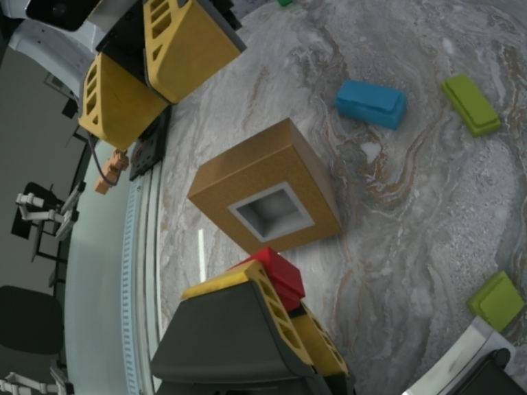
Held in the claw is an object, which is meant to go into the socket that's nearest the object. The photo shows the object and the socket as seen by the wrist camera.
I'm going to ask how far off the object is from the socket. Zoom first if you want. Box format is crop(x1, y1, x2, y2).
crop(180, 180, 350, 350)
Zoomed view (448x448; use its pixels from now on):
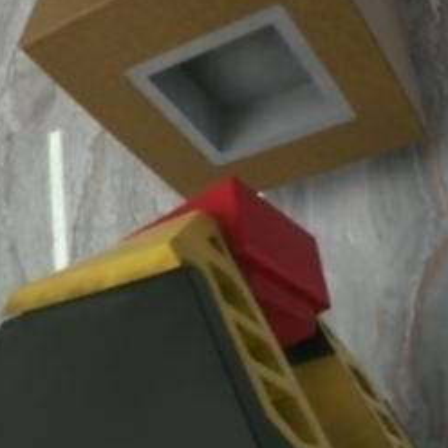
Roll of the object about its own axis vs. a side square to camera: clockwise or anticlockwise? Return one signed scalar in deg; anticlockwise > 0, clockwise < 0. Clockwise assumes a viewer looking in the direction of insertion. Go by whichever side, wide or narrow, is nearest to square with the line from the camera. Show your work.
Across its leading end, its midline runs from (169, 268) to (278, 209)
Square to the camera, that would run from (151, 247) to (291, 232)
So it's rolled about 35° anticlockwise
Answer: 35
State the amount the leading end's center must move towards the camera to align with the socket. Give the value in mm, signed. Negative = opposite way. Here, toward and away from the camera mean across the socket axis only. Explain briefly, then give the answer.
Leading end at (221, 240), socket at (244, 95)
Gap along the axis ≈ 37.7 mm
Pushed straight in, it lands at (227, 115)
Its miss has a component of 20.2 px further from the camera
Scale that way ≈ 2.61 px/mm
Offset = 20.2 / 2.61 = 7.7 mm
Answer: 7.7
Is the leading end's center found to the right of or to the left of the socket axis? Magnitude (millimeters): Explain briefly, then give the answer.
Leading end at (221, 240), socket at (244, 95)
Gap along the axis ≈ 37.7 mm
Pushed straight in, it lands at (227, 115)
Its miss has a component of 15.6 px to the left
Scale that way ≈ 3.88 px/mm
Offset = 15.6 / 3.88 = 4.0 mm
Answer: left, 4.0 mm
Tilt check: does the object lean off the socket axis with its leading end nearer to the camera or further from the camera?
further
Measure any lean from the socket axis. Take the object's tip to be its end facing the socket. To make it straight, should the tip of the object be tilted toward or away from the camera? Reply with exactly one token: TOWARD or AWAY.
TOWARD
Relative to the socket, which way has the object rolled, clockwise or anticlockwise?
anticlockwise
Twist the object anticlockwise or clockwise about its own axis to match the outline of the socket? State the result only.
clockwise
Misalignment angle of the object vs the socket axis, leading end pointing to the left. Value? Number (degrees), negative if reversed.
7
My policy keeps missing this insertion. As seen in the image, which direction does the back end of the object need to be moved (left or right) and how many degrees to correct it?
Left, 7 degrees
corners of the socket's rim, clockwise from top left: (146, 76), (272, 22), (336, 113), (221, 154)
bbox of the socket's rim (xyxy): [146, 22, 336, 154]
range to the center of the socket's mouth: 15.9 cm
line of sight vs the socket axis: 47 degrees
